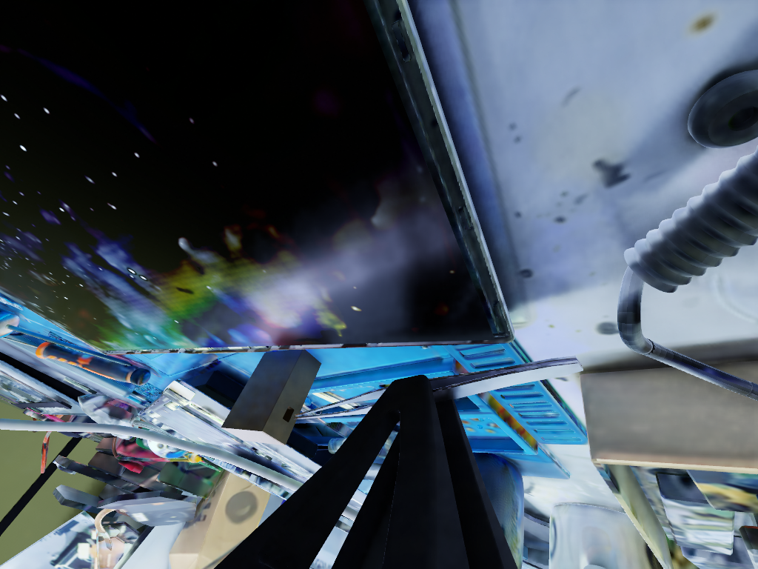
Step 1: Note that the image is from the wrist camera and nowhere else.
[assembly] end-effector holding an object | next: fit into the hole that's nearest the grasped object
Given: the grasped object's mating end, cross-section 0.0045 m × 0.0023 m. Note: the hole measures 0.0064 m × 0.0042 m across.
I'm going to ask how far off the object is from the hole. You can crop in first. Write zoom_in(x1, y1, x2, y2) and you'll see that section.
zoom_in(260, 370, 360, 470)
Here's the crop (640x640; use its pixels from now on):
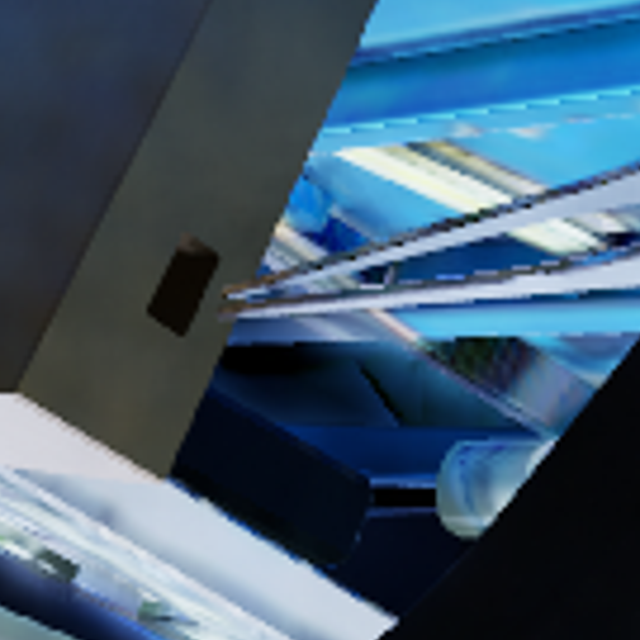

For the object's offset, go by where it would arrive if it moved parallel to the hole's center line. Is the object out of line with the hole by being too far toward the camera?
No

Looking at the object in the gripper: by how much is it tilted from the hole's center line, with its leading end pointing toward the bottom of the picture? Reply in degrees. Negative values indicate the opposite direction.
+8

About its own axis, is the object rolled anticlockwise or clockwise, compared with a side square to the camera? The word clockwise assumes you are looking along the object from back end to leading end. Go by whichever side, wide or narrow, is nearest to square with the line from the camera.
Clockwise

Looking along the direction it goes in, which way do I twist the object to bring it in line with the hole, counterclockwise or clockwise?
Twist it 9° clockwise.

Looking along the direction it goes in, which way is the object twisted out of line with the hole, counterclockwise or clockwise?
It's twisted 9° counterclockwise out of line.

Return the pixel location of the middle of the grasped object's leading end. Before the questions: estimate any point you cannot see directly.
(222, 303)

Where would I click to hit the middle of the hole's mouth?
(184, 284)

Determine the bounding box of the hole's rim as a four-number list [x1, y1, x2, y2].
[145, 229, 221, 339]

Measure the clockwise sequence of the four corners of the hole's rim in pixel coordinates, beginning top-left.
(184, 229), (221, 256), (183, 339), (145, 313)

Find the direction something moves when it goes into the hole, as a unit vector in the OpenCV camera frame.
[-0.80, 0.20, 0.57]

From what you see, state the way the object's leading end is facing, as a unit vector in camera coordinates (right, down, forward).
[-0.77, 0.34, 0.54]

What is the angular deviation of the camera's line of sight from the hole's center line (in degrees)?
39 degrees

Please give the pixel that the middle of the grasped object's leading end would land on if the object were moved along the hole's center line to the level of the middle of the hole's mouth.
(190, 301)

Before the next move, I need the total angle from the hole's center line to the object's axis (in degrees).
8 degrees
